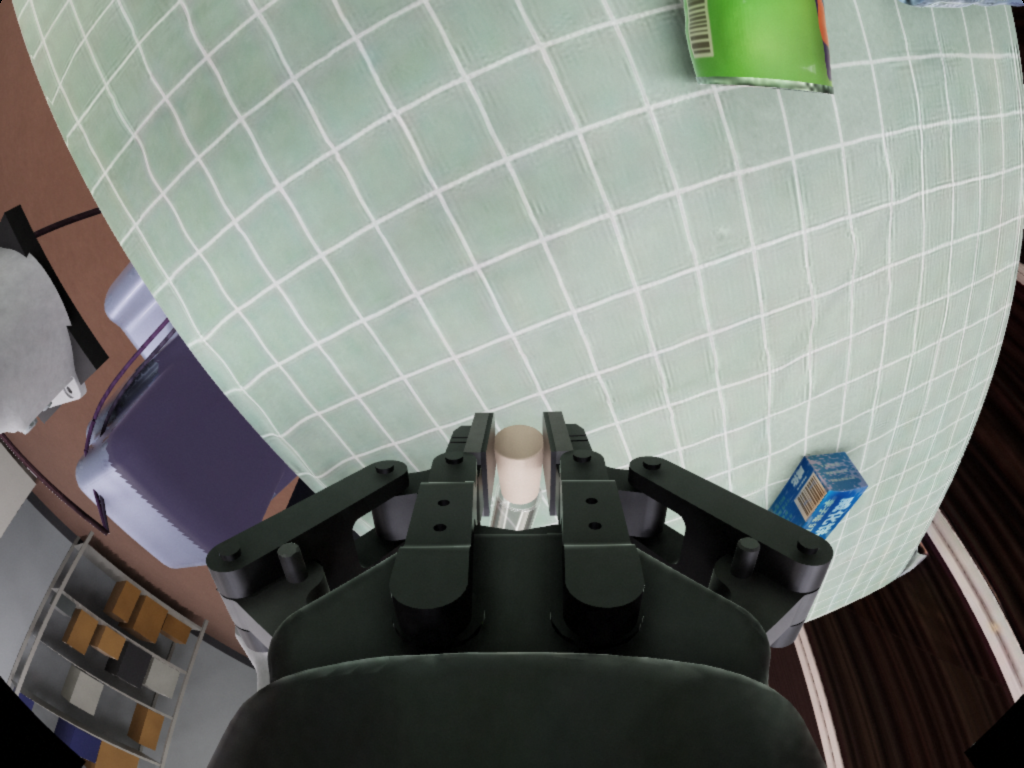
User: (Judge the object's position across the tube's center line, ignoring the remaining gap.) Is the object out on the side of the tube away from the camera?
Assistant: No
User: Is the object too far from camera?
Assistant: No
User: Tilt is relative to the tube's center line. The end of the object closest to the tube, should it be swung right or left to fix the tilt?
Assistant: It should be swung left.
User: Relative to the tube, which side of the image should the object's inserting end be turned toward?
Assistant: Left
